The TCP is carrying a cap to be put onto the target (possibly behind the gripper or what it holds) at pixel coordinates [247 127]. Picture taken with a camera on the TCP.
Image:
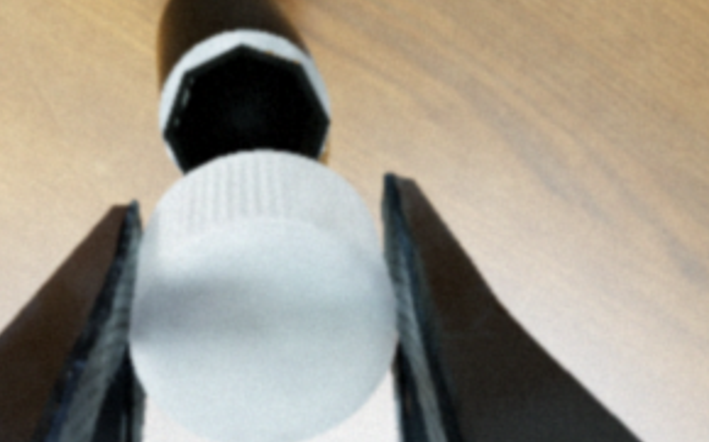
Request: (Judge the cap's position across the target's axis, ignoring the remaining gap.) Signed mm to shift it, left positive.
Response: 1.3 mm
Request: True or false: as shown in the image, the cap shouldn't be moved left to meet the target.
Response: False
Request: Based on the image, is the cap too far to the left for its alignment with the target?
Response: No
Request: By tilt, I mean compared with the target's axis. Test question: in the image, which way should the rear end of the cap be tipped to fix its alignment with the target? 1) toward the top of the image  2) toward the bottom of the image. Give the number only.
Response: 1
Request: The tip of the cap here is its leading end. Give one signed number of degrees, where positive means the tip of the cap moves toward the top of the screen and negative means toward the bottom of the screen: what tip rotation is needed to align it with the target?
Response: -15
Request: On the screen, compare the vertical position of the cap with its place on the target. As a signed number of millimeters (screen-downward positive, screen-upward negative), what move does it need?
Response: -14.5 mm
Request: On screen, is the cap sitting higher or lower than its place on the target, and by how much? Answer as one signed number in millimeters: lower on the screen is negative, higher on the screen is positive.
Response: -14.5 mm
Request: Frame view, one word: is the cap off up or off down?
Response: down
